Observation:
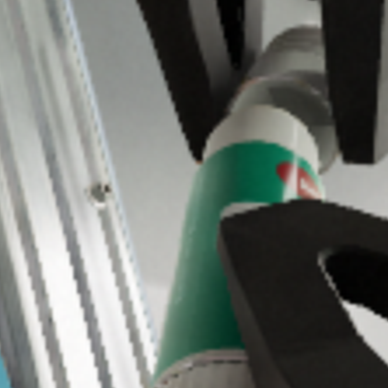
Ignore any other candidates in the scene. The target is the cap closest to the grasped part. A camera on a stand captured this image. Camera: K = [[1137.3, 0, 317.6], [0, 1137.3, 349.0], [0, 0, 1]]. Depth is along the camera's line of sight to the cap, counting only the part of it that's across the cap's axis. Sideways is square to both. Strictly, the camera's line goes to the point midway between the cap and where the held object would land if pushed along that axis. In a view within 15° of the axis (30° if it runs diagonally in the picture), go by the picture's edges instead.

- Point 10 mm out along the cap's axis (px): (265, 160)
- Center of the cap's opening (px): (283, 130)
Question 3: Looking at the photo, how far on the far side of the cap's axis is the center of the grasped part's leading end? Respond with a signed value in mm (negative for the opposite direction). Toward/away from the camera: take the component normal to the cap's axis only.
-1.3
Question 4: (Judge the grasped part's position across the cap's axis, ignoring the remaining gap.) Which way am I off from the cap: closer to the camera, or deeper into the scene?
Closer to the camera.
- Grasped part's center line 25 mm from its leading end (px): (253, 234)
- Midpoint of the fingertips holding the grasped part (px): (259, 290)
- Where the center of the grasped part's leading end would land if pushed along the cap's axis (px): (280, 120)
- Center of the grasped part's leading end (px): (262, 149)
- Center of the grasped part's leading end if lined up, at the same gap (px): (265, 160)
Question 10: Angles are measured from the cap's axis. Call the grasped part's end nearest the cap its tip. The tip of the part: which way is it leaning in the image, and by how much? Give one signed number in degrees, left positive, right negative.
12°
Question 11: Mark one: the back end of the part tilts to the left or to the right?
right
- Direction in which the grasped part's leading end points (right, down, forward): [0.01, -0.60, 0.80]
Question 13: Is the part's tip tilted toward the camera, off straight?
No.
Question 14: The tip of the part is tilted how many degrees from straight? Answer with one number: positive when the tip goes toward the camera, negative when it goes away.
-9°
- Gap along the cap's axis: 9.9 mm
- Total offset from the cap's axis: 1.8 mm
